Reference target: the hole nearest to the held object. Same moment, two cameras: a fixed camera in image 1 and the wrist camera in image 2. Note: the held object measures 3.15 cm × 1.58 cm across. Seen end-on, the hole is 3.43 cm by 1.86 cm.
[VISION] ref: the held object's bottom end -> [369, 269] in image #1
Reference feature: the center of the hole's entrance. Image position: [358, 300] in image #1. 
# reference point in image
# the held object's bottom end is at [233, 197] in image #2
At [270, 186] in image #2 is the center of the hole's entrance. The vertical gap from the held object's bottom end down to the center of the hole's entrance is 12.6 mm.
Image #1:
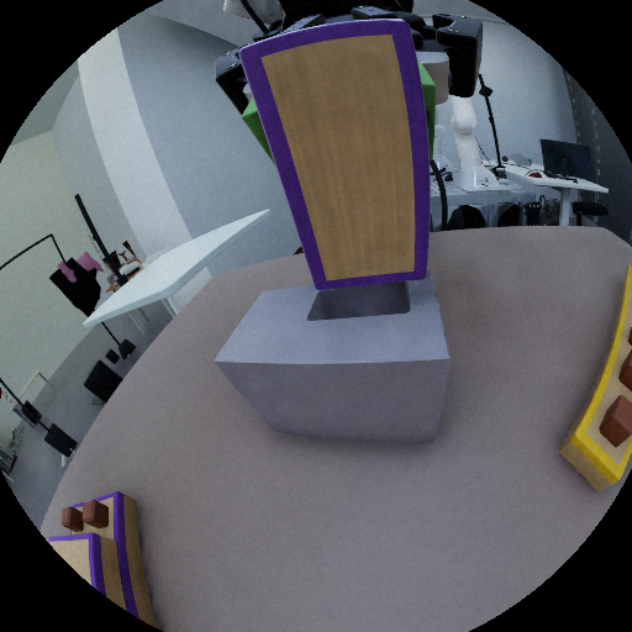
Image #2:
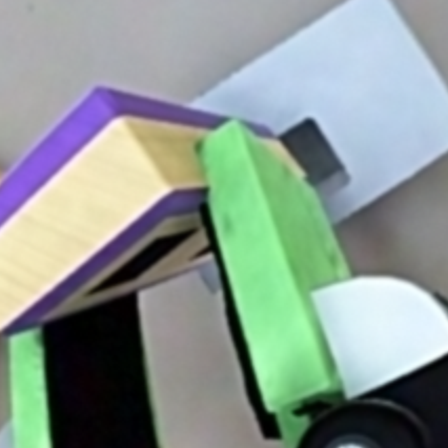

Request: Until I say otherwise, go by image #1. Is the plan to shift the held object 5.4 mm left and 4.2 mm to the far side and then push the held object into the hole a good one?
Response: Not yet. Swing the held object's tail end 4 degrees left and 11 degrees to the far side, pivoting on its leading end. Roll it 8 degrees clockwise, as seen from its tail end. Then make that move, and push it straight in.
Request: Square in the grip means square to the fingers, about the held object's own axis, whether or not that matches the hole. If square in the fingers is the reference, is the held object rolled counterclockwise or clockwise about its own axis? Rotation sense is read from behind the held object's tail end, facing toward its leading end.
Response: Counterclockwise
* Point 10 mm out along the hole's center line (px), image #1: [352, 274]
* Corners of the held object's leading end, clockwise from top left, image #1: [319, 260], [414, 250], [427, 281], [315, 293]
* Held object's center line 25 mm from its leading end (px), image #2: [183, 204]
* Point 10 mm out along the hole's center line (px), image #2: [266, 192]
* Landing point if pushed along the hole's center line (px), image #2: [241, 189]
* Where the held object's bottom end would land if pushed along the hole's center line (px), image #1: [376, 303]
